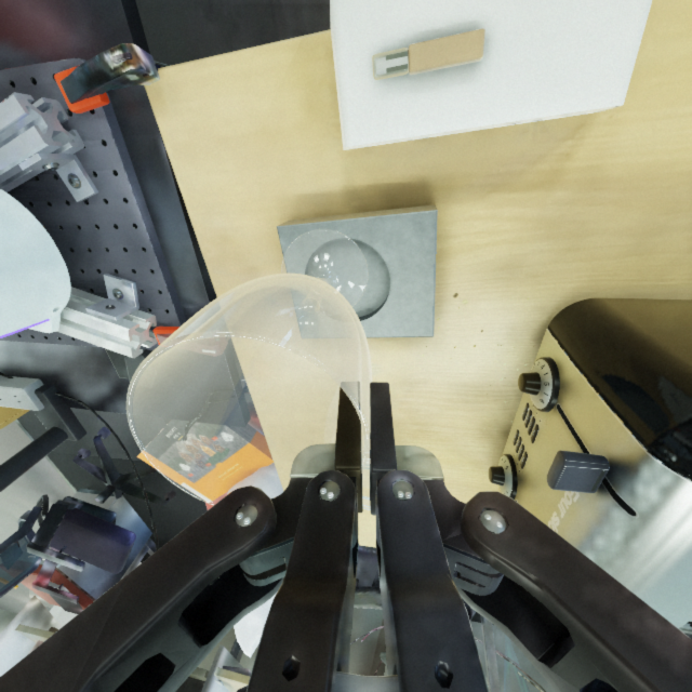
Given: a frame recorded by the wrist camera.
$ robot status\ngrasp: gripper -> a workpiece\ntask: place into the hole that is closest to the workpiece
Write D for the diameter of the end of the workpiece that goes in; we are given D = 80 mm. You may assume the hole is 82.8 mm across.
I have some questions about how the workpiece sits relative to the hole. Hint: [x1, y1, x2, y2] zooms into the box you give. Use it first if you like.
[60, 100, 470, 510]
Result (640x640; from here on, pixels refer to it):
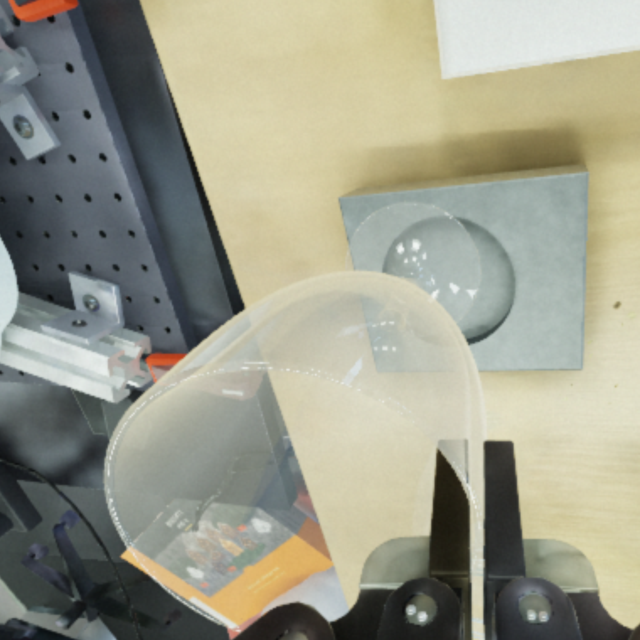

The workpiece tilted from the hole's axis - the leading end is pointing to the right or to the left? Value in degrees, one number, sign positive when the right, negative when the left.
-7

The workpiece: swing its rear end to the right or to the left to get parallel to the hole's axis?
left

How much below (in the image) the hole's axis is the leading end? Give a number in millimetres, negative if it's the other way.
-10

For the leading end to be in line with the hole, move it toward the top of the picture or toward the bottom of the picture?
down

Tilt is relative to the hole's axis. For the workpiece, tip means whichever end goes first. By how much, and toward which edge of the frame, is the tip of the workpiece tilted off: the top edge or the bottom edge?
4° toward the bottom edge

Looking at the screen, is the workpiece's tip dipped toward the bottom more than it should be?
Yes

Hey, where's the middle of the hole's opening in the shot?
(447, 286)

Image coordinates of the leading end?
(412, 273)

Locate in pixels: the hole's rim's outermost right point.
(515, 290)

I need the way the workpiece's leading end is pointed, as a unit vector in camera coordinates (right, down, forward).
[0.06, -0.47, 0.88]

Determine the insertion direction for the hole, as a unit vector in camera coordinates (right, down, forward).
[0.18, -0.51, 0.84]

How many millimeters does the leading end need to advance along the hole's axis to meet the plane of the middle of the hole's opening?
Unclear at this size: about 0 to 27 mm. A closer look would settle it.

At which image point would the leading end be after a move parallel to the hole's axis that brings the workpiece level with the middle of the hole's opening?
(416, 269)

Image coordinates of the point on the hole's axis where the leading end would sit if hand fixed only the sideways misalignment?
(444, 290)
